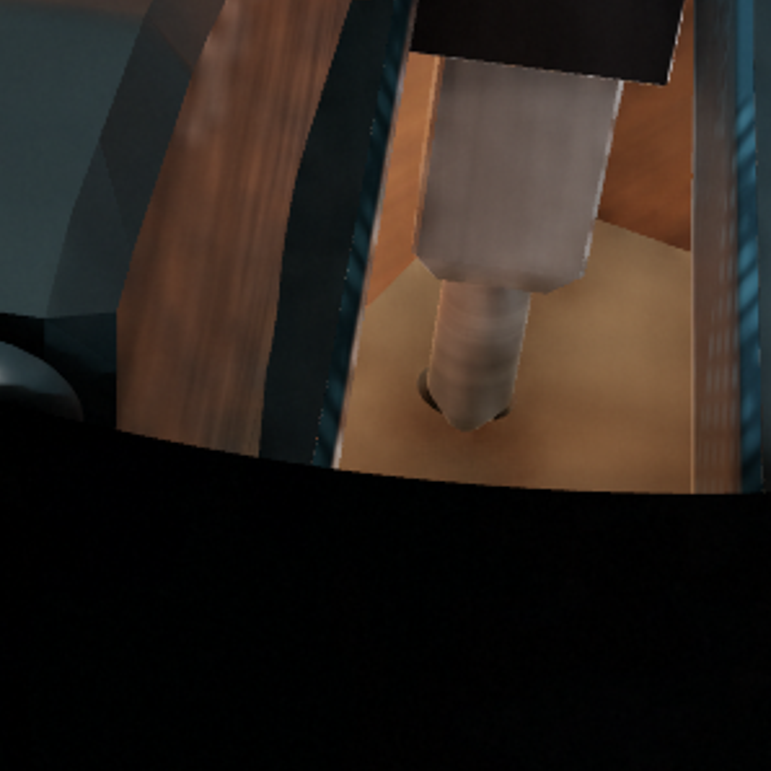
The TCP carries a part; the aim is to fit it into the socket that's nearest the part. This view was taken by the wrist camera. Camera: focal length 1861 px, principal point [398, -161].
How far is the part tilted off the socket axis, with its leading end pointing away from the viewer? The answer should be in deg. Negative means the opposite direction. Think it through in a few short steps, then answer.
If it were straight, the part would be seen about 55° from end-on
It's seen about 45° from end-on
Its tail end leans 55 - 45 = 10° toward the viewer, so its leading end points away from the viewer
=> 10
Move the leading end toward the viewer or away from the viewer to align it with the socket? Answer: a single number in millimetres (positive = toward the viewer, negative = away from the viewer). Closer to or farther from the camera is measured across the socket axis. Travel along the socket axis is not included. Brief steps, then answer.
Leading end at [464, 420], socket at [467, 390]
Gap along the axis ≈ 2.1 mm
Pushed straight in, it lands at [459, 448]
Its miss has a component of 58.1 px toward the viewer
Scale that way ≈ 9.09 px/mm
Offset = 58.1 / 9.09 = 6.4 mm
=> -6.4
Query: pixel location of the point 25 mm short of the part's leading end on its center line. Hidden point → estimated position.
[518, 102]
